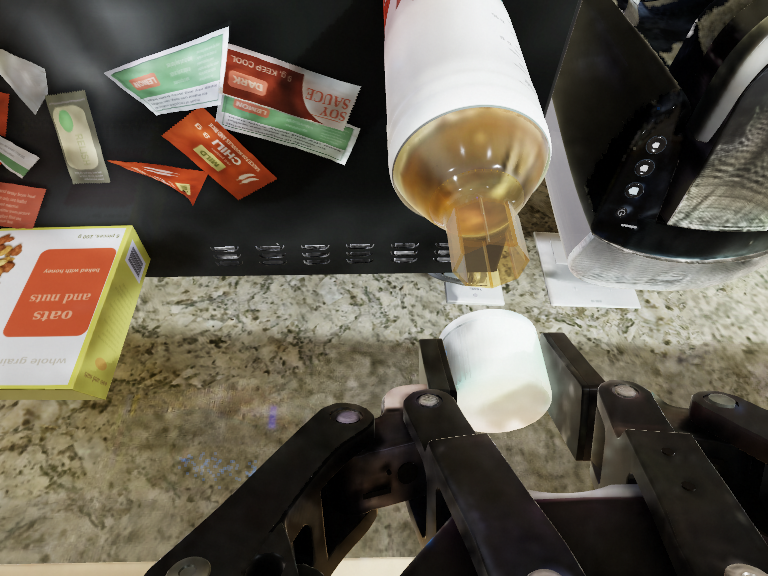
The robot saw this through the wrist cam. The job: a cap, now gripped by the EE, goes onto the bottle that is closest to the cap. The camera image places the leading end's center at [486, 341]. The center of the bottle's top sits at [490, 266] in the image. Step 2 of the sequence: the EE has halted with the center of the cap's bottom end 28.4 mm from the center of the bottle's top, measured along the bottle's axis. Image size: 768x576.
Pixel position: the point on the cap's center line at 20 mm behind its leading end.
[494, 393]
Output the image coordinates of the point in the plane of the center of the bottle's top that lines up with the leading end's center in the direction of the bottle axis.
[474, 272]
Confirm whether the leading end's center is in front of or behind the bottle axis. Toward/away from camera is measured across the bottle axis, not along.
Behind
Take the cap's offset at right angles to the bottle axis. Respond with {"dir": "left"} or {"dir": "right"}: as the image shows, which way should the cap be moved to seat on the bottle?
{"dir": "right"}
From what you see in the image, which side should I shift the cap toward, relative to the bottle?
The right
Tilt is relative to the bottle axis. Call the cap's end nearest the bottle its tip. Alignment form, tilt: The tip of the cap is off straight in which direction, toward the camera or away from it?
The tip is off straight by 11° away from the camera.
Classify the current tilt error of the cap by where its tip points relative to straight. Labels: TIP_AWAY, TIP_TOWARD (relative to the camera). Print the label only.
TIP_AWAY
